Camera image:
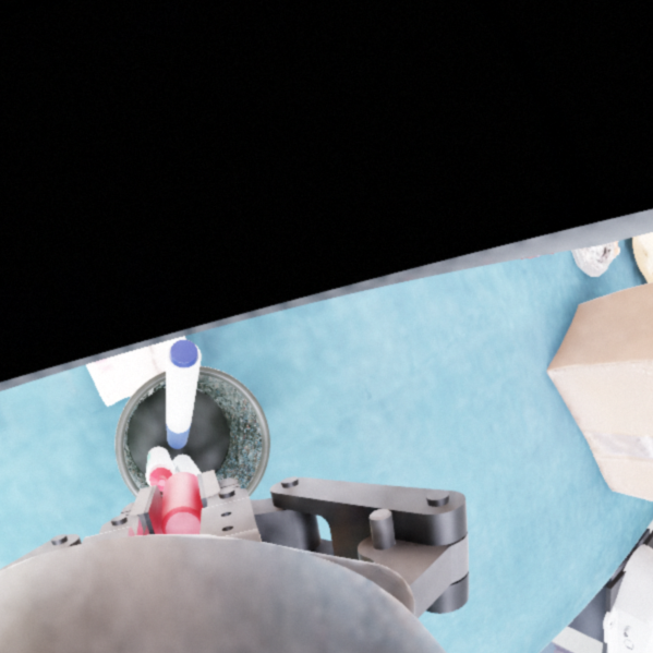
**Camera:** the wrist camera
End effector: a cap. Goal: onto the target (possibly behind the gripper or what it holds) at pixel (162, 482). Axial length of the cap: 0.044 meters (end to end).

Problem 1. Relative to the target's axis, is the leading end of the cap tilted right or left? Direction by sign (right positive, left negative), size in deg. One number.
6

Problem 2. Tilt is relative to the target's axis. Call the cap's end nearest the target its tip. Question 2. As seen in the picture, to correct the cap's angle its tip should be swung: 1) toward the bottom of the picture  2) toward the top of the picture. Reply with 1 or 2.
1

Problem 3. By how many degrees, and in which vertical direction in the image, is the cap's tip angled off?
7° up

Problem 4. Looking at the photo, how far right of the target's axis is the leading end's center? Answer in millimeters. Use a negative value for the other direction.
7.7

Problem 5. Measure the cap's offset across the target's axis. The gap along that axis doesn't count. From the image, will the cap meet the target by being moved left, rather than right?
Yes

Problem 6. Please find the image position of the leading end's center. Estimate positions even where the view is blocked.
x=183, y=491

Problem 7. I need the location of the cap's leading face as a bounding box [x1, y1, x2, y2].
[163, 471, 204, 511]

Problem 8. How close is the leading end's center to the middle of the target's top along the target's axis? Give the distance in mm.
Hard to tell from nearly end-on: roughly 8 to 31 mm. A look from the side would settle it.

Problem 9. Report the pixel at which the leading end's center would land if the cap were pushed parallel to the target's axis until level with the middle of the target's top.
x=177, y=482

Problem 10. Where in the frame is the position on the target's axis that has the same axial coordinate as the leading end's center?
x=165, y=492

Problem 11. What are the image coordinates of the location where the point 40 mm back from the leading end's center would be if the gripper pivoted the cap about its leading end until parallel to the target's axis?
x=196, y=511
